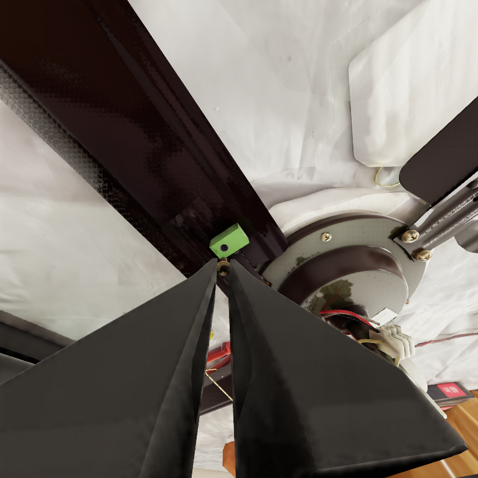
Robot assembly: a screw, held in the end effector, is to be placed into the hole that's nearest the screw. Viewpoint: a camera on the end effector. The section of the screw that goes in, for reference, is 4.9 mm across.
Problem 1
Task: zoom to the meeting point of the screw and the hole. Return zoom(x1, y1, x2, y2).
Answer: zoom(170, 210, 270, 310)
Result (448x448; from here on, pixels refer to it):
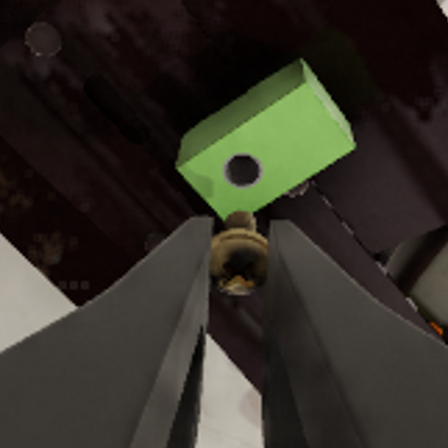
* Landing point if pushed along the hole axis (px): [241, 198]
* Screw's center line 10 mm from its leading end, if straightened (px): [238, 260]
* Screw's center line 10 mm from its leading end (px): [238, 261]
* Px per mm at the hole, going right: 6.1

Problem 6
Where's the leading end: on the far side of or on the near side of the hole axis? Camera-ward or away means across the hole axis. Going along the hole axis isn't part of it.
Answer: Far side

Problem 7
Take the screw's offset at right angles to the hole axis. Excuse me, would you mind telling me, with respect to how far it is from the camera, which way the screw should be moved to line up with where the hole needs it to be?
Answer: Nearer the camera
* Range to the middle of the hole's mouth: 10.4 cm
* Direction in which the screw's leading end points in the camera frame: [-0.07, -0.45, 0.89]
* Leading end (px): [240, 221]
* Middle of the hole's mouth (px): [242, 171]
